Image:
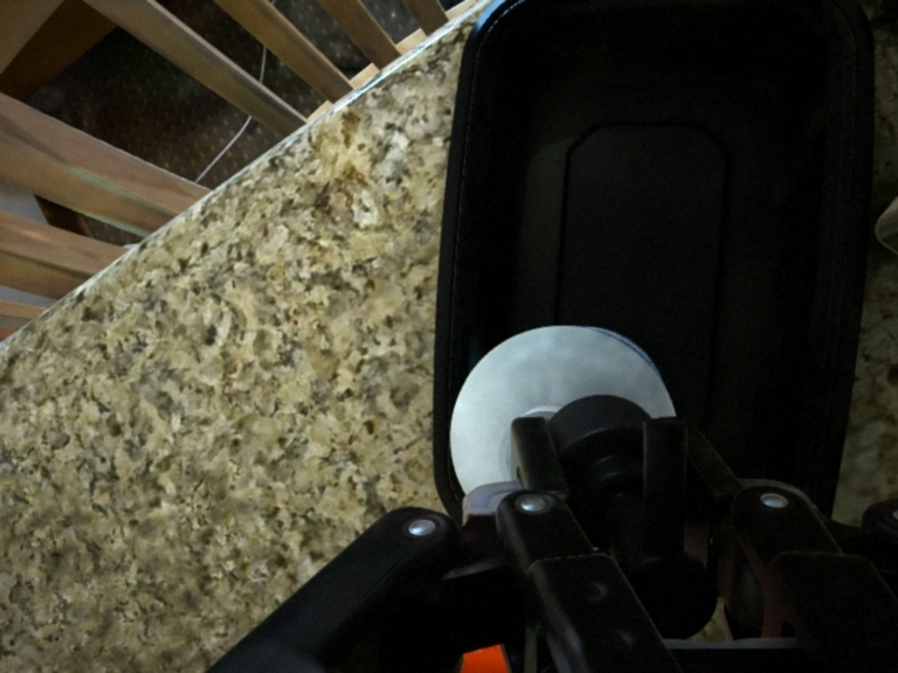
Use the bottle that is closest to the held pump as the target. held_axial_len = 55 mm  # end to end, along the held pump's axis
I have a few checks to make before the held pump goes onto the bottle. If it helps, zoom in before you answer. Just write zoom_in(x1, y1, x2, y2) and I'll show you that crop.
zoom_in(420, 333, 760, 673)
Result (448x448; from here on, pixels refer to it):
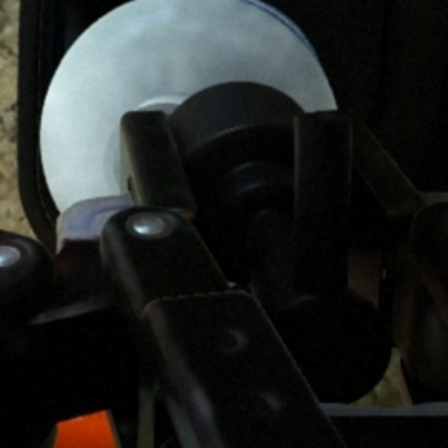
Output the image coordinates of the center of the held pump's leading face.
(235, 155)
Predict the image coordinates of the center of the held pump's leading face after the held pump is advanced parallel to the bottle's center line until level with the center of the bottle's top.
(239, 145)
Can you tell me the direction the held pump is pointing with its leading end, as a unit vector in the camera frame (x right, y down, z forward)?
[0.00, -0.28, 0.96]
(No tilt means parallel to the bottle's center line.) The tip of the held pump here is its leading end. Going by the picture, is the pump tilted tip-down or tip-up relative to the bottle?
tip-up
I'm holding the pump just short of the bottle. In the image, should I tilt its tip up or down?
Down
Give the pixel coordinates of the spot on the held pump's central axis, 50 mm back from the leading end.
(314, 331)
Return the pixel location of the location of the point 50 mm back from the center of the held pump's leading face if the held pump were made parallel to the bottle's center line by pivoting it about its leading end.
(215, 215)
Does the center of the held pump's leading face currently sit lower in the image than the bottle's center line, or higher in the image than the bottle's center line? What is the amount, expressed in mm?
higher, 4.5 mm
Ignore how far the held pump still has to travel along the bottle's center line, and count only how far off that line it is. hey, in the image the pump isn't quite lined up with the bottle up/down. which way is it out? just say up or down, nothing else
up
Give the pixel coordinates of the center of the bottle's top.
(166, 166)
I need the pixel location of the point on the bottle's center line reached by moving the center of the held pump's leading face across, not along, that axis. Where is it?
(157, 178)
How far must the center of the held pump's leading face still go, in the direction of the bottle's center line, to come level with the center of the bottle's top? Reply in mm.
Can't tell exactly when looking along the axis: about 9 to 28 mm. A side view would help.
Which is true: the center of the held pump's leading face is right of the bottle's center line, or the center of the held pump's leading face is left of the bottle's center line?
right
